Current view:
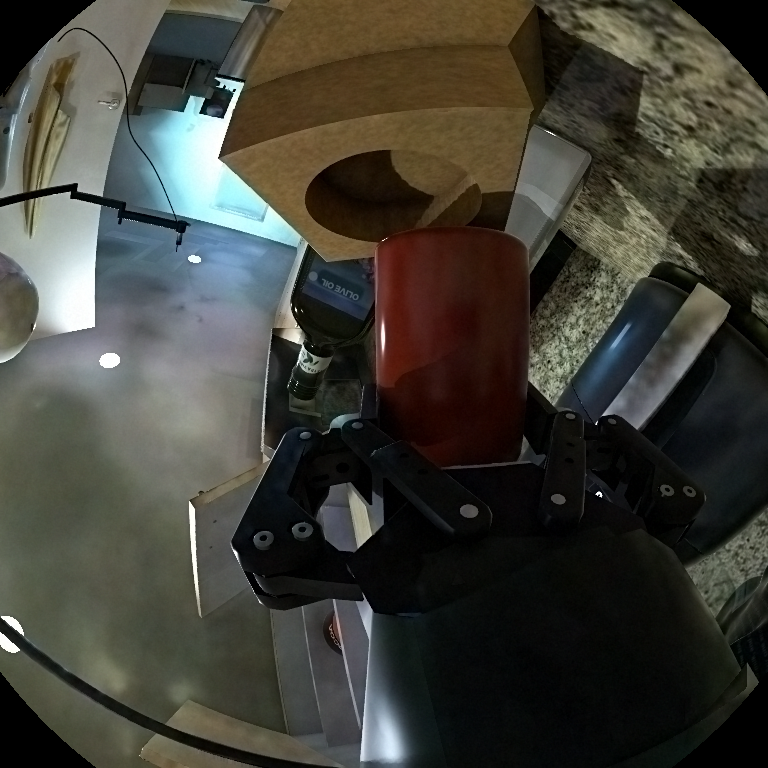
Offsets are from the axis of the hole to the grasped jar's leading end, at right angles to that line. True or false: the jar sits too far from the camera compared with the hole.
True

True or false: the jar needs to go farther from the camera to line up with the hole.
False

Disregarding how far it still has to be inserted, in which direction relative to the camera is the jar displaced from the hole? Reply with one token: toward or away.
away

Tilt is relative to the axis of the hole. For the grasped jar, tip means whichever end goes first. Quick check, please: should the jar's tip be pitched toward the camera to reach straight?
No

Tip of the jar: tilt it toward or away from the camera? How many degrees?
Away, 12.7°

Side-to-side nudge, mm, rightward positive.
-24.5 mm
